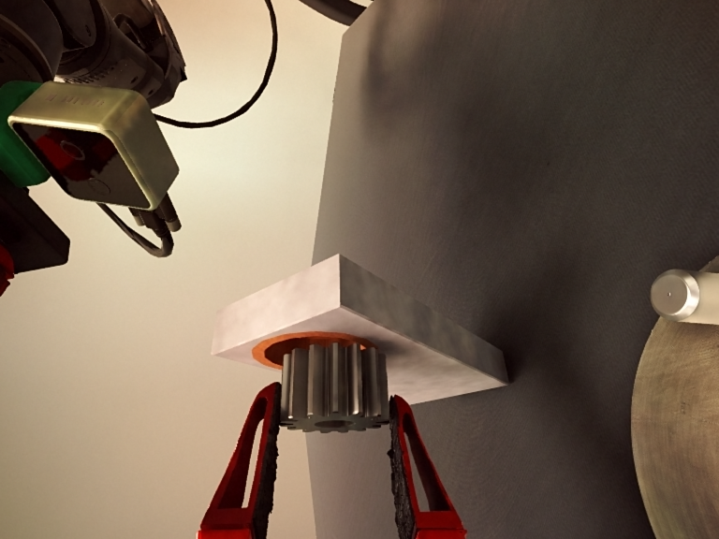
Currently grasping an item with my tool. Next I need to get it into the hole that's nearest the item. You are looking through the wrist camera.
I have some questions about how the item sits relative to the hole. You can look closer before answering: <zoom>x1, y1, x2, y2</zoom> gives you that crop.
<zoom>190, 210, 470, 490</zoom>
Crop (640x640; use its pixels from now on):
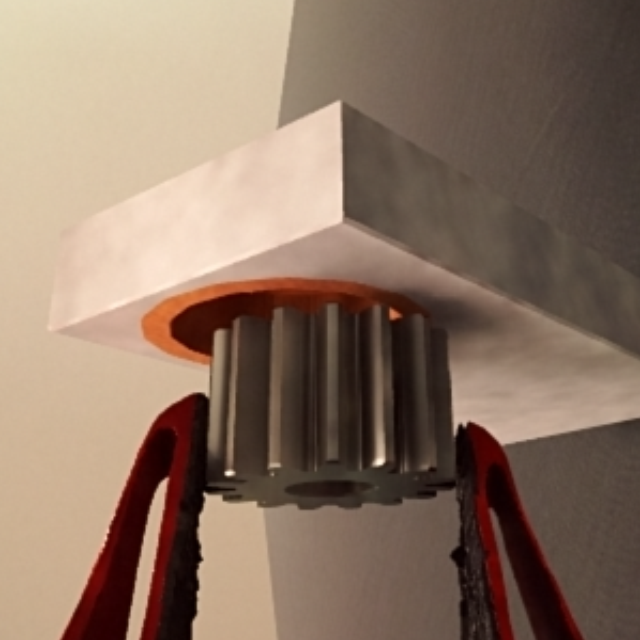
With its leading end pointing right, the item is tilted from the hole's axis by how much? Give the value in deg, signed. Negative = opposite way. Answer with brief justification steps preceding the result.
Leading end at [330, 342]
20 mm back along its center line: [330, 456]
If it were straight, that would be at [332, 456]
The difference has a component of 1.2 px left
At about 5.91 px/mm, that's 1.2 / 5.91 = 0.2 mm
Its back end leans asin(0.2 / 20) = 1° that way, so its leading end points right
Answer: 1
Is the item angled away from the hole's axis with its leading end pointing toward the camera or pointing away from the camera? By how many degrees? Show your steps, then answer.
Leading end at [330, 342]
20 mm back along its center line: [330, 456]
If it were straight, that would be at [332, 456]
The difference has a component of 0.0 px toward the camera
At about 1.24 px/mm, that's 0.0 / 1.24 = 0.0 mm
Its back end leans asin(0.0 / 20) = 0° that way
Answer: 0 degrees
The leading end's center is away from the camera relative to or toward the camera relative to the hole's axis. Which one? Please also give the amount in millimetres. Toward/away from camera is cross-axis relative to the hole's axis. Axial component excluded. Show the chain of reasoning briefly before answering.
Leading end at [330, 342], hole at [288, 330]
Gap along the axis ≈ 4.2 mm
Pushed straight in, it lands at [330, 319]
Its miss has a component of 10.9 px toward the camera
Scale that way ≈ 1.77 px/mm
Offset = 10.9 / 1.77 = 6.2 mm
Answer: Toward, 6.2 mm
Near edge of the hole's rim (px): [286, 288]
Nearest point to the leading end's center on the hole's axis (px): [288, 353]
